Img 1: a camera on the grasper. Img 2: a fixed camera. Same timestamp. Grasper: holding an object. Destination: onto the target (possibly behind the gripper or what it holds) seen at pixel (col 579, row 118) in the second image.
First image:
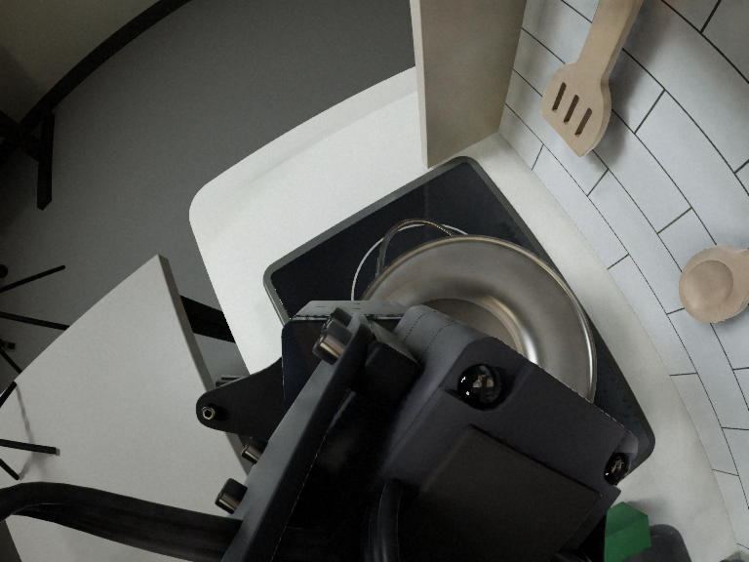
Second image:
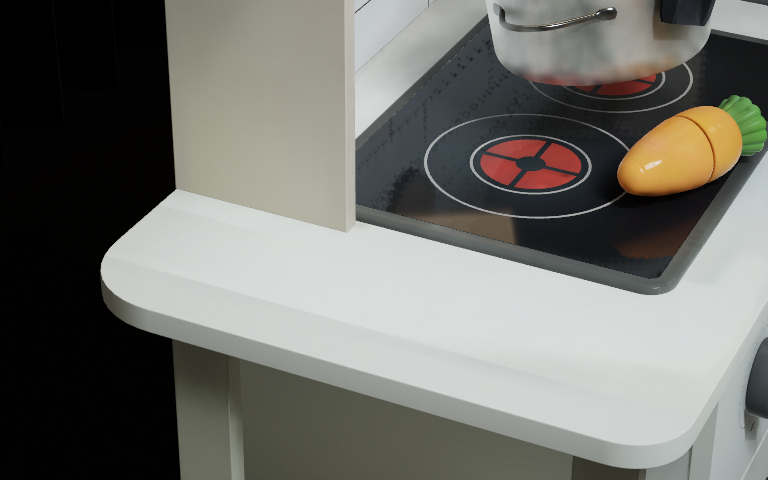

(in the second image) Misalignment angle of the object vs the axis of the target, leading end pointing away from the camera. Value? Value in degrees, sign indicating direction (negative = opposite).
-8

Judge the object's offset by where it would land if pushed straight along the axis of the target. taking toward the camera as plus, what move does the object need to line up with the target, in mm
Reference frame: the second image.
-6.6 mm

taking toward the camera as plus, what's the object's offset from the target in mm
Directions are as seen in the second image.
+6.6 mm

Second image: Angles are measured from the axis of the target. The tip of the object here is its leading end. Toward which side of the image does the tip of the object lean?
Right

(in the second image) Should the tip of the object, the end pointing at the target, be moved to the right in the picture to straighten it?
No

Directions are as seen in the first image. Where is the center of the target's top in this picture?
[465, 367]

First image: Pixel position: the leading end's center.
[451, 372]

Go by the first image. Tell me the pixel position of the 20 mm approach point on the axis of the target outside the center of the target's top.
[468, 366]

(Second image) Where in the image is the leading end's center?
[604, 56]

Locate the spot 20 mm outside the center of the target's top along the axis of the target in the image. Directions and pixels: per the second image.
[581, 84]

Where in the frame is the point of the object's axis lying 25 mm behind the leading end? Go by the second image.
[599, 9]

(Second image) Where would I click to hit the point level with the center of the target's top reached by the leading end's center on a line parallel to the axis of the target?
[599, 125]

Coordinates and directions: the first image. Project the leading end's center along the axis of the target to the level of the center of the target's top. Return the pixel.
[447, 373]

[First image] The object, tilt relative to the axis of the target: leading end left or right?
Left

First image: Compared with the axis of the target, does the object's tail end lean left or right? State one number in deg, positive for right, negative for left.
+12

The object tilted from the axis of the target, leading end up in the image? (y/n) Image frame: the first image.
No

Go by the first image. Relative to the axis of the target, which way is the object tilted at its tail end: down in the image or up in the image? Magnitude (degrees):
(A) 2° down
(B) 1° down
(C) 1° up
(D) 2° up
D
